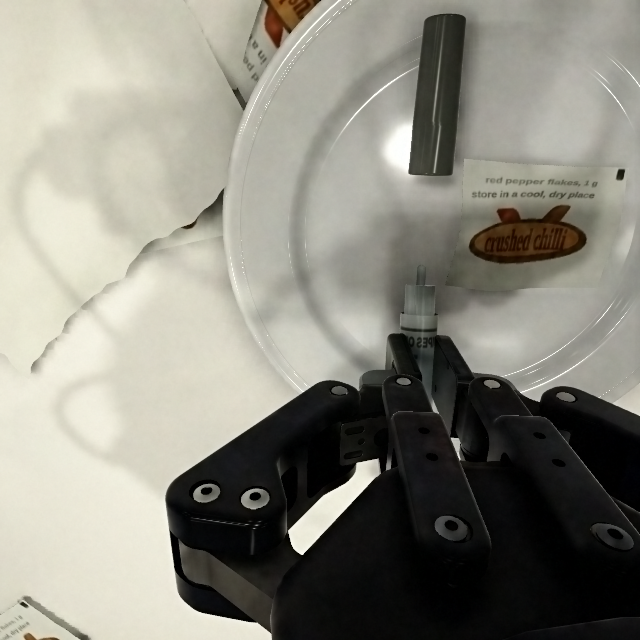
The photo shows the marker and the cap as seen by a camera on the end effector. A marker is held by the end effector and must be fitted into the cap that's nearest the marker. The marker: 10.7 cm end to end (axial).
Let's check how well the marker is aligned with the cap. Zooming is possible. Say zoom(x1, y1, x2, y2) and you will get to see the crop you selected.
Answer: zoom(310, 140, 560, 390)
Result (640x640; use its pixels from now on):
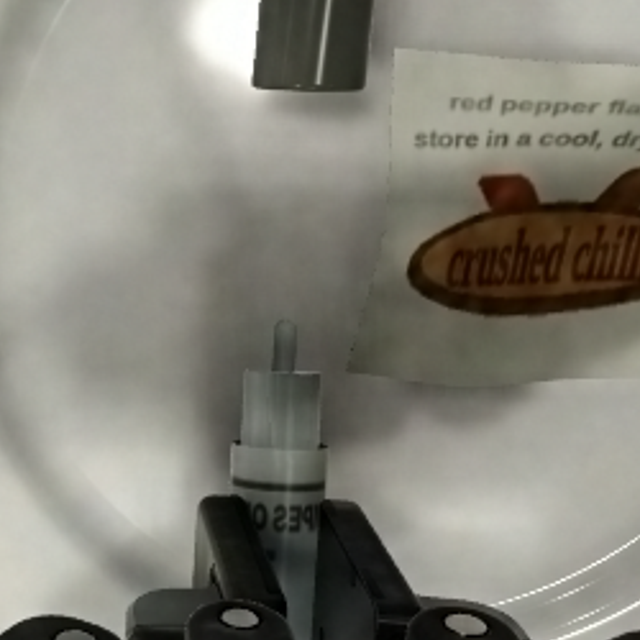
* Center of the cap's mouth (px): (307, 89)
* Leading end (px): (286, 318)
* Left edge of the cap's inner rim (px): (261, 88)
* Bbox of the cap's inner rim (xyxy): [262, 87, 353, 91]
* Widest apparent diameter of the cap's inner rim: 90 px
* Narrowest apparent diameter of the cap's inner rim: 3 px
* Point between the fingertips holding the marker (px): (271, 556)
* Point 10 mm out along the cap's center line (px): (300, 165)
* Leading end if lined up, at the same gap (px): (285, 322)
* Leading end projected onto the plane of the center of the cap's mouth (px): (308, 88)
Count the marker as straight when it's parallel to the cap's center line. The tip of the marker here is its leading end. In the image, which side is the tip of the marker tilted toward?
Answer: Left
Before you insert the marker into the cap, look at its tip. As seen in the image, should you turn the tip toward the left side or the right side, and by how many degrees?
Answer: The right side, 2 degrees
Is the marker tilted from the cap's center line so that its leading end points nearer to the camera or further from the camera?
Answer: Further
